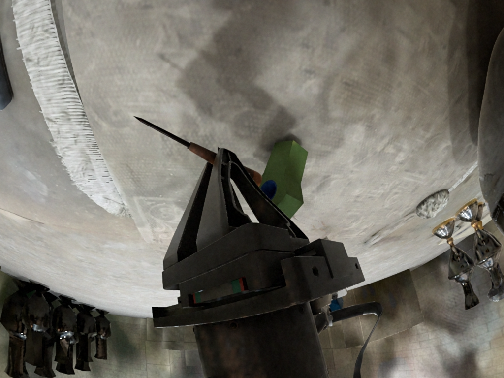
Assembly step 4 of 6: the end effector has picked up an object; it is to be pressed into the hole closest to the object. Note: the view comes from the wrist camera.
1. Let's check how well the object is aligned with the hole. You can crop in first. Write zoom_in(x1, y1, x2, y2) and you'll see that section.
zoom_in(230, 140, 330, 240)
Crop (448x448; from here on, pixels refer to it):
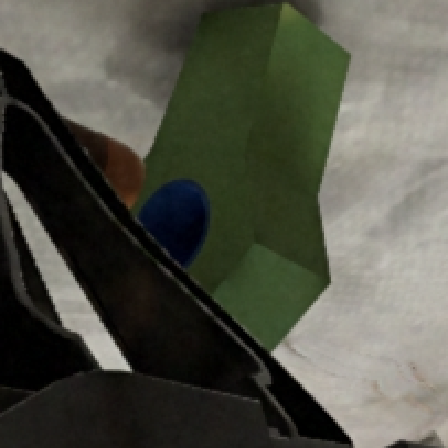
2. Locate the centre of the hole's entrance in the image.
[168, 230]
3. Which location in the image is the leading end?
[124, 188]
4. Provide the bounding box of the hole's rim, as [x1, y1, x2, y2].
[133, 185, 205, 277]
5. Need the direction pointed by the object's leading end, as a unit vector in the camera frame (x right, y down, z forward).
[0.69, 0.35, 0.63]
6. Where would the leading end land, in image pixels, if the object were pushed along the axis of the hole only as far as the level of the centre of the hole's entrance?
[188, 220]
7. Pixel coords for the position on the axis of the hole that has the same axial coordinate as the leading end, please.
[104, 199]
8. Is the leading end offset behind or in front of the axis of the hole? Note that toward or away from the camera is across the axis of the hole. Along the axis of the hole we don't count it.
In front
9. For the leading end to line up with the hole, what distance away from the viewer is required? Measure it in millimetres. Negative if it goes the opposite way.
+4
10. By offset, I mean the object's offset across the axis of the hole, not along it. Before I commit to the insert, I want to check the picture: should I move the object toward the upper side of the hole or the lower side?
Move it toward the lower side in the picture.
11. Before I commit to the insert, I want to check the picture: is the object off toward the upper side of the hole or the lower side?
It's off toward the upper side in the picture.
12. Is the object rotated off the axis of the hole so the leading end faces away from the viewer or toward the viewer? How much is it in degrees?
3 degrees away
